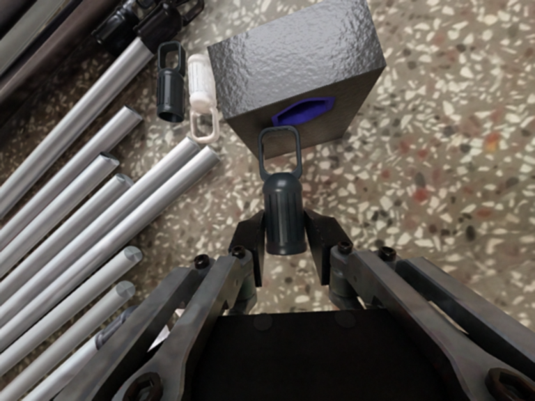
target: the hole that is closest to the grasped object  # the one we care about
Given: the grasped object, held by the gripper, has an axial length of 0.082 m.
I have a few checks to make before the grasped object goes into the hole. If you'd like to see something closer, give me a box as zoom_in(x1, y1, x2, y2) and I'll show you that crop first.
zoom_in(140, 50, 400, 310)
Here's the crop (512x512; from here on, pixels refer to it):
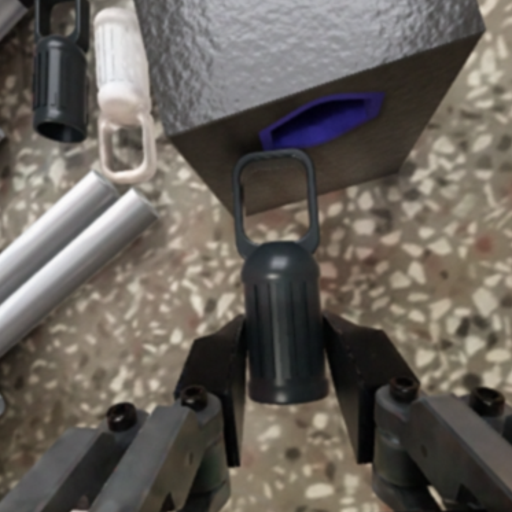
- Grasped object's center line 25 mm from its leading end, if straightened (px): [289, 224]
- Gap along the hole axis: 2.5 mm
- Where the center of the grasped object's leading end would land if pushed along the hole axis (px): [270, 148]
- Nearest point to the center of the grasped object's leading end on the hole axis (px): [321, 131]

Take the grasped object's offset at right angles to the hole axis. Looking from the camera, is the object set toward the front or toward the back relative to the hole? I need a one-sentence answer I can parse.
It is set toward the back.

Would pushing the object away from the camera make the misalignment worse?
Yes
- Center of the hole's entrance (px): [319, 124]
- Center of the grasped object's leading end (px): [271, 155]
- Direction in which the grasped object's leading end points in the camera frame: [-0.07, -1.00, 0.04]
